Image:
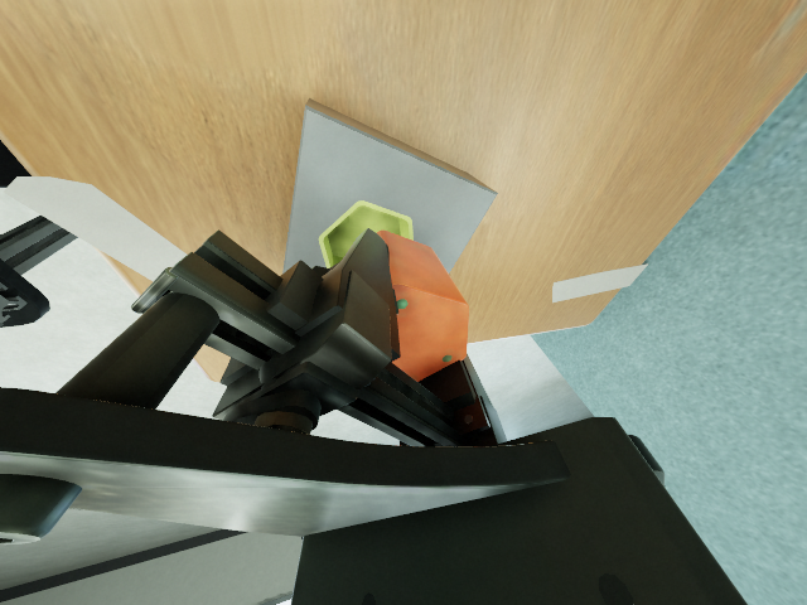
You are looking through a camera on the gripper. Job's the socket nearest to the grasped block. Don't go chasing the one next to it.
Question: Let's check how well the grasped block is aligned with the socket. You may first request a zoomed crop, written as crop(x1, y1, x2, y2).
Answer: crop(270, 170, 550, 450)
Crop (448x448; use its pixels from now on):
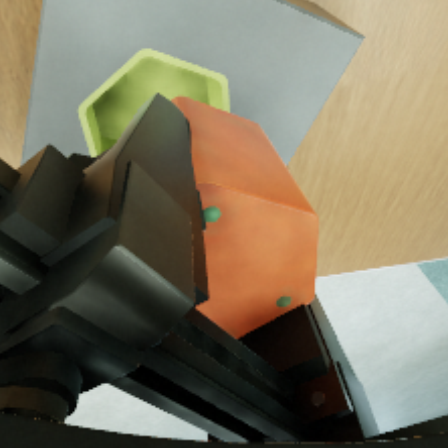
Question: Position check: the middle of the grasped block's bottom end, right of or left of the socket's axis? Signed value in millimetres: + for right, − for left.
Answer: 4.5
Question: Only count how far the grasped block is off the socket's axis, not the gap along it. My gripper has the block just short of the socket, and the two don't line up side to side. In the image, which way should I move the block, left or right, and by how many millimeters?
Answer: Left, 4.5 mm
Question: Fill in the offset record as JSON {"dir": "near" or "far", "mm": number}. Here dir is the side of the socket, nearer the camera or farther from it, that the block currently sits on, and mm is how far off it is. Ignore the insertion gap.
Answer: {"dir": "far", "mm": 1.1}
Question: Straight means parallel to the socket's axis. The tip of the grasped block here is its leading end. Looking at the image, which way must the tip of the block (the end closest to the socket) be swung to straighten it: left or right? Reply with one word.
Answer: left
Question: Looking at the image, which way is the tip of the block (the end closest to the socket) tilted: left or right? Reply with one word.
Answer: right
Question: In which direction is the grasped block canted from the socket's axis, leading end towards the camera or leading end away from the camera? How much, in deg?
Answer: away, 8°
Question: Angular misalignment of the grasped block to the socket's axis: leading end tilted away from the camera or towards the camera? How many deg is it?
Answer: away, 8°
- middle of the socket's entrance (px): (159, 130)
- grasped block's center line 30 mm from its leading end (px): (205, 251)
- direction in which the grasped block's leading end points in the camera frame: [-0.16, -0.57, 0.80]
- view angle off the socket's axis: 31°
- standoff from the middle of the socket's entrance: 24.2 mm
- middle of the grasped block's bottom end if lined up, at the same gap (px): (171, 178)
